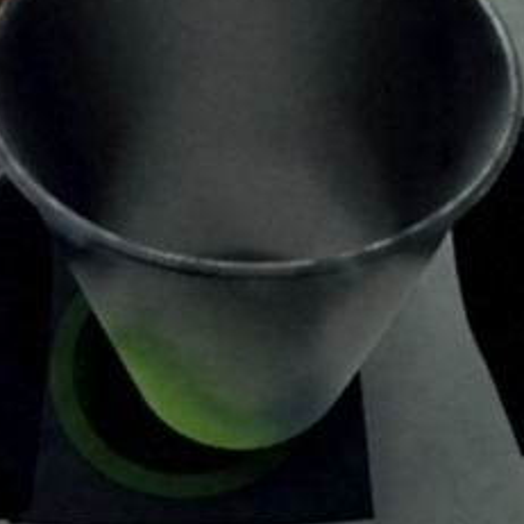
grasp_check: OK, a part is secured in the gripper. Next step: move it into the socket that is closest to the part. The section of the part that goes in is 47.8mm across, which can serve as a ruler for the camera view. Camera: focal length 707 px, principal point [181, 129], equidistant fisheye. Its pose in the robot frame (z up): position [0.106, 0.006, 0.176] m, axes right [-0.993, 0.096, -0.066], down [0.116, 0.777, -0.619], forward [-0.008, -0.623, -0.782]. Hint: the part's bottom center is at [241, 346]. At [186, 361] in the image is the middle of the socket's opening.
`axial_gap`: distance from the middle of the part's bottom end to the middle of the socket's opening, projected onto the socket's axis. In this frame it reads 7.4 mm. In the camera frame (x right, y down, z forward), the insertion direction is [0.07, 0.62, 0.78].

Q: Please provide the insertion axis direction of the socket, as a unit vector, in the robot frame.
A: [0.00, 0.00, -1.00]

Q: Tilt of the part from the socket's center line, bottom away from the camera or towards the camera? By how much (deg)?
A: towards, 3 deg

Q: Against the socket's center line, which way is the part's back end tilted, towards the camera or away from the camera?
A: away

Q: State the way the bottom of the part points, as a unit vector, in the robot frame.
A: [0.02, 0.06, -1.00]

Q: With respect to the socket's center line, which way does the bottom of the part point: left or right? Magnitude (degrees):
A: left, 1 deg

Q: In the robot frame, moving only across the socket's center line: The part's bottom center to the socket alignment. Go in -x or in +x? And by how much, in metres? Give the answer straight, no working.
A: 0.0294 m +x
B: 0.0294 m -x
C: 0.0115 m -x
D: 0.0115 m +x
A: D

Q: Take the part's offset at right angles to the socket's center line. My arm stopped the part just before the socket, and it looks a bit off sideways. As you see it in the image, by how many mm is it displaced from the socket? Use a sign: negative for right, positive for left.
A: -11.5 mm

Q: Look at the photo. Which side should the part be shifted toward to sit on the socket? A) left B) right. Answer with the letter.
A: A

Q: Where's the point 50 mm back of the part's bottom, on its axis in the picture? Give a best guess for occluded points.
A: [246, 203]

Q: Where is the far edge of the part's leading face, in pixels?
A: [231, 253]

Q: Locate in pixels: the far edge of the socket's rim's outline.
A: [180, 259]

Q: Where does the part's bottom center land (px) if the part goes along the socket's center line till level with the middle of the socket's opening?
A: [240, 358]

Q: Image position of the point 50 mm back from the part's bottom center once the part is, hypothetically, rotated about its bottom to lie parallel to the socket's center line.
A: [243, 220]
